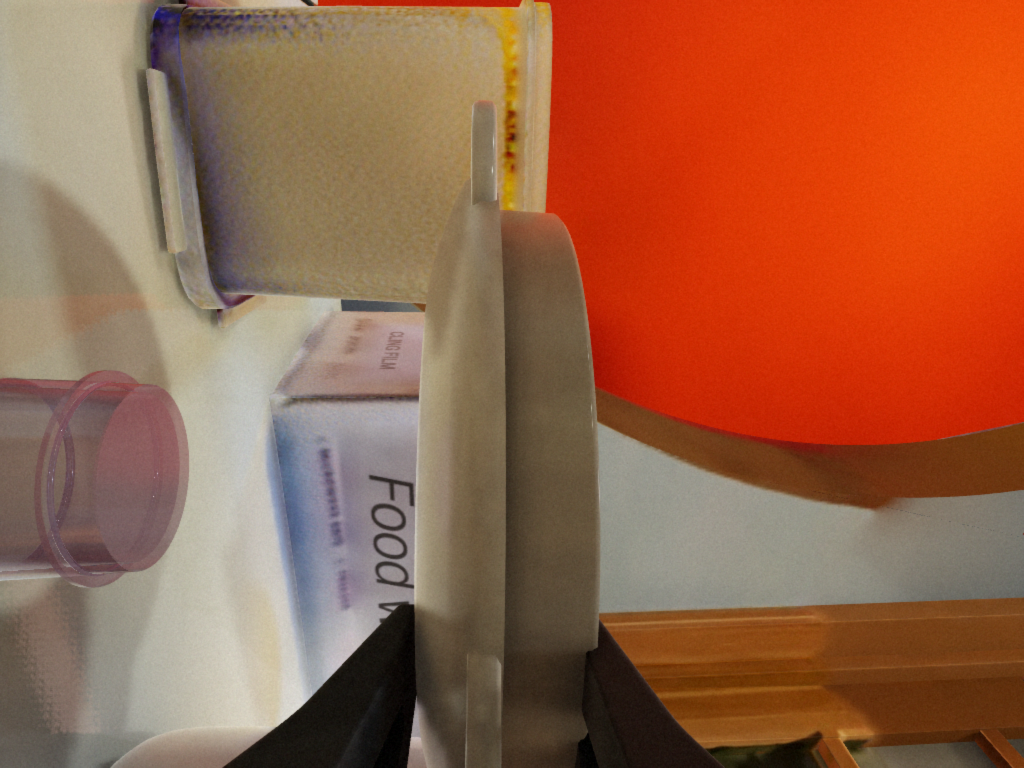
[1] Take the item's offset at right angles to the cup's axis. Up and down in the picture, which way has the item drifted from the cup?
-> Down
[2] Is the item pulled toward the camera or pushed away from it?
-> pushed
